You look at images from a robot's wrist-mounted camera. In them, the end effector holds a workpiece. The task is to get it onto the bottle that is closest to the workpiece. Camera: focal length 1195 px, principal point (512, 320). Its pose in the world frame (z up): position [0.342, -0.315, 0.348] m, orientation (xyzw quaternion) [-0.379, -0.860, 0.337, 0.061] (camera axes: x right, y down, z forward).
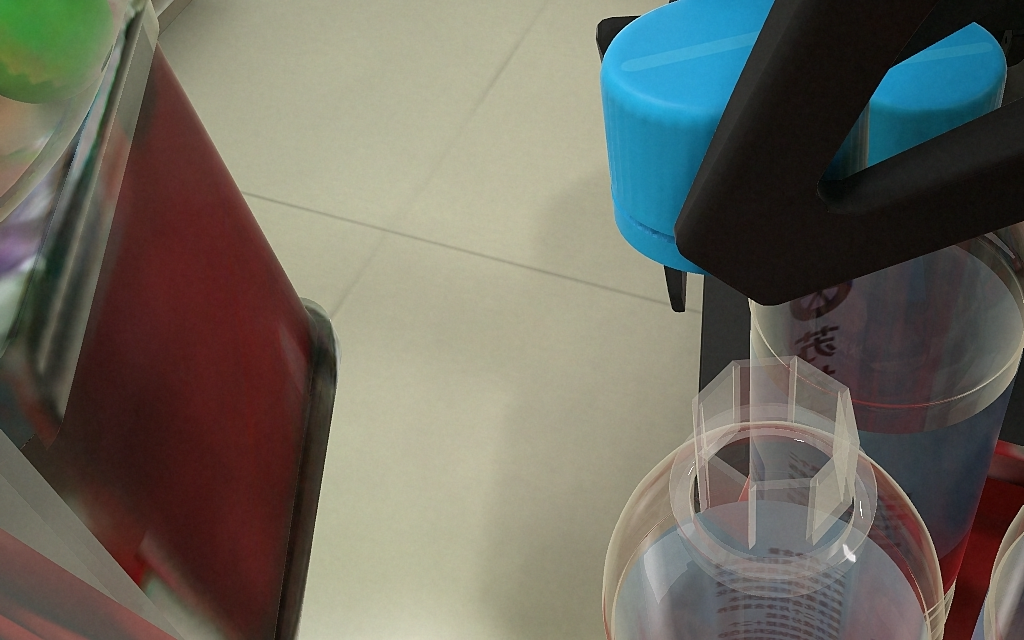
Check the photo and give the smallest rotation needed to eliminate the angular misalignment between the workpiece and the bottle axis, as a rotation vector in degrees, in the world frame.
[-8, 7, 0]
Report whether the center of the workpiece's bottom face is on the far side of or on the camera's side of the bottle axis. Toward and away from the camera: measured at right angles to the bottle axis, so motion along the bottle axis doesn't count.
far side
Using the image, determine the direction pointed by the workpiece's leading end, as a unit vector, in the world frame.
[0.13, 0.14, -0.98]
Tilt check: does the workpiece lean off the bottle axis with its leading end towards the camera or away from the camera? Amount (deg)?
towards, 10.7°
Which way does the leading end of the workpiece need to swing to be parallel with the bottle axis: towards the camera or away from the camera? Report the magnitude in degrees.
away, 10.7°
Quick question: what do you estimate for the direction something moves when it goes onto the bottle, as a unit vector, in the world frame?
[0.00, 0.00, -1.00]
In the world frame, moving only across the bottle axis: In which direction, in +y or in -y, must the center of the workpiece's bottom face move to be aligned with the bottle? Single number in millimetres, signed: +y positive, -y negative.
5.8
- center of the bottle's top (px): (773, 420)
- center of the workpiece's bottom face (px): (737, 198)
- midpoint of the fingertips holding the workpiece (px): (697, 193)
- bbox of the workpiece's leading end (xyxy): [614, 132, 867, 276]
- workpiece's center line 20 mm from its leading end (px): (731, 47)
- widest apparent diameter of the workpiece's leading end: 253 px
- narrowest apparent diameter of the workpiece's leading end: 143 px
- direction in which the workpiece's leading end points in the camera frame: [0.15, 0.76, 0.63]
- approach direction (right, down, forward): [0.15, 0.62, 0.77]
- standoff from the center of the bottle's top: 42.2 mm
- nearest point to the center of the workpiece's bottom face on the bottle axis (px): (779, 218)
